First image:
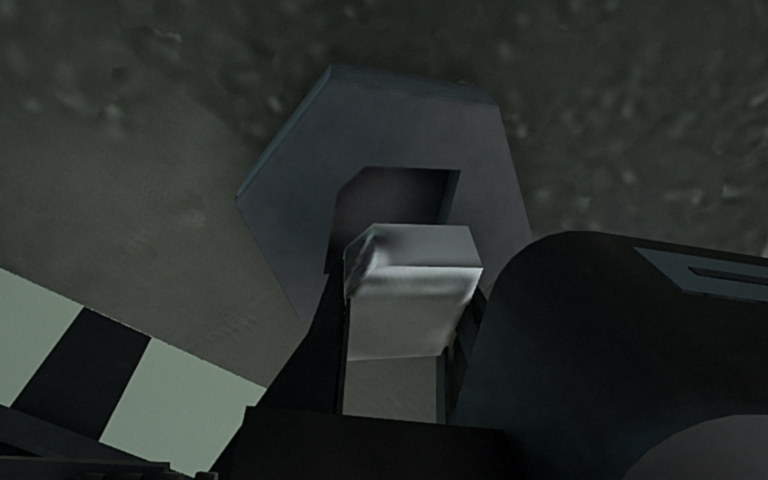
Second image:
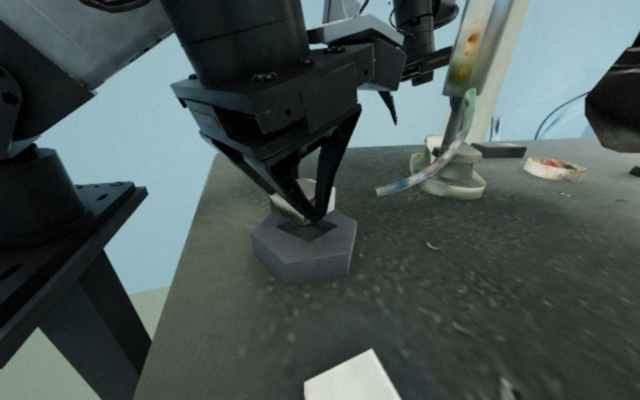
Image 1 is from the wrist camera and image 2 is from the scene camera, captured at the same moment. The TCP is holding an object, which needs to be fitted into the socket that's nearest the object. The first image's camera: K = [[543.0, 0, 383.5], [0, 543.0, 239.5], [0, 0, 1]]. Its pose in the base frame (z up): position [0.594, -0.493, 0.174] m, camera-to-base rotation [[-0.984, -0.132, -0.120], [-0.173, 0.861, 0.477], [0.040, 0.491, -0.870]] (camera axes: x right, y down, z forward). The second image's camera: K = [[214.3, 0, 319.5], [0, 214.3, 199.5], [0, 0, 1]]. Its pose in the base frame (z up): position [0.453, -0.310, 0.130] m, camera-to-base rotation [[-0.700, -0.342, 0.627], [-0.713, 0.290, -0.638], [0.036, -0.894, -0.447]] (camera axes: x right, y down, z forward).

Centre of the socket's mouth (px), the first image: (388, 224)
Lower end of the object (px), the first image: (395, 277)
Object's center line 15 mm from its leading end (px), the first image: (400, 310)
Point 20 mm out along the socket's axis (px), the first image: (392, 257)
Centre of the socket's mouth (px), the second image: (307, 226)
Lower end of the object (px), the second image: (303, 210)
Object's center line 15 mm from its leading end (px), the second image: (302, 194)
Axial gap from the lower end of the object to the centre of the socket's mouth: 1.95 cm
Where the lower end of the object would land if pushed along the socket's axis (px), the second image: (303, 230)
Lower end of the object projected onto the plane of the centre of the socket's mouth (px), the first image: (392, 243)
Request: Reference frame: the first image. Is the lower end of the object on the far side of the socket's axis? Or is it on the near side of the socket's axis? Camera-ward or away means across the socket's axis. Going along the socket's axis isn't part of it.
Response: Far side
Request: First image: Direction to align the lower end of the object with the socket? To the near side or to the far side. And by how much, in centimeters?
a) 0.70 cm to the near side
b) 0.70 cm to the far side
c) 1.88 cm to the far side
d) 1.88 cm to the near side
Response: a
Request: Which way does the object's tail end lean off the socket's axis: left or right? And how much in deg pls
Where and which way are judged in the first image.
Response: Right, 1°
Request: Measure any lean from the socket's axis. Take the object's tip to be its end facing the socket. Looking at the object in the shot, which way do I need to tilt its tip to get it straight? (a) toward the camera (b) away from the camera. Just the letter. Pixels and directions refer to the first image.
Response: b
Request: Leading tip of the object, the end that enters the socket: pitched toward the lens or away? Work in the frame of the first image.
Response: Toward the lens
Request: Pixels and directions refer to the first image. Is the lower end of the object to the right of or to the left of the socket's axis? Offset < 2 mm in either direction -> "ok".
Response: ok
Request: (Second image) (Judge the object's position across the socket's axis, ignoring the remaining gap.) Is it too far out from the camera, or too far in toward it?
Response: Too far in toward the camera, 6.1 mm.
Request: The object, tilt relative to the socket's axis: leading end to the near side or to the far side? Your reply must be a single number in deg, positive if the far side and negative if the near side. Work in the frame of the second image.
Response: 3
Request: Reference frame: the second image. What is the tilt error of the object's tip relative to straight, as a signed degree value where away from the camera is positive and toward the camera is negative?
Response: +3°
